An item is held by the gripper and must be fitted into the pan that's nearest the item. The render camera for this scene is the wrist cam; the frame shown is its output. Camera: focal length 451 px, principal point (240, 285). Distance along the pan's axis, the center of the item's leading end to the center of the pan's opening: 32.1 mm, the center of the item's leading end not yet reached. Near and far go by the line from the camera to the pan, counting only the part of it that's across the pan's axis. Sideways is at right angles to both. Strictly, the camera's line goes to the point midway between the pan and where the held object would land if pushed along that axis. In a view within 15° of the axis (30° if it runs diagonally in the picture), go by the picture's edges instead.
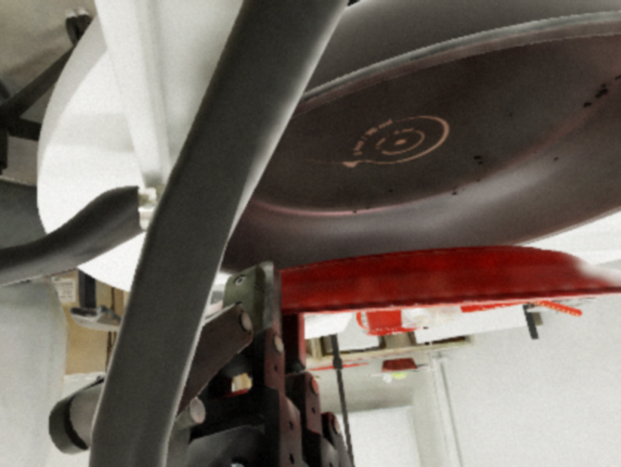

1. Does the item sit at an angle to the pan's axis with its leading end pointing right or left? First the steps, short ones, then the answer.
Leading end at (392, 267)
20 mm back along its center line: (395, 301)
If it were straight, that would be at (398, 300)
The difference has a component of 3.2 px left
At about 1.79 px/mm, that's 3.2 / 1.79 = 1.8 mm
Its rear end leans asin(1.8 / 20) = 5° that way, so its leading end points right
=> right
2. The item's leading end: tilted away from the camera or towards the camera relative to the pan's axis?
towards
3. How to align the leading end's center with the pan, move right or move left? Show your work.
Leading end at (392, 267), pan at (412, 218)
Gap along the axis ≈ 32.1 mm
Pushed straight in, it lands at (383, 217)
Its miss has a component of 28.2 px left
Scale that way ≈ 1.72 px/mm
Offset = 28.2 / 1.72 = 16.4 mm
=> right
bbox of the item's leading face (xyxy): [265, 245, 545, 281]
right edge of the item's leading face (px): (541, 254)
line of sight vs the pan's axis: 72°
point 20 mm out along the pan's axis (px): (418, 249)
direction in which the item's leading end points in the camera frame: [-0.06, -1.00, 0.08]
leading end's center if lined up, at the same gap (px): (422, 267)
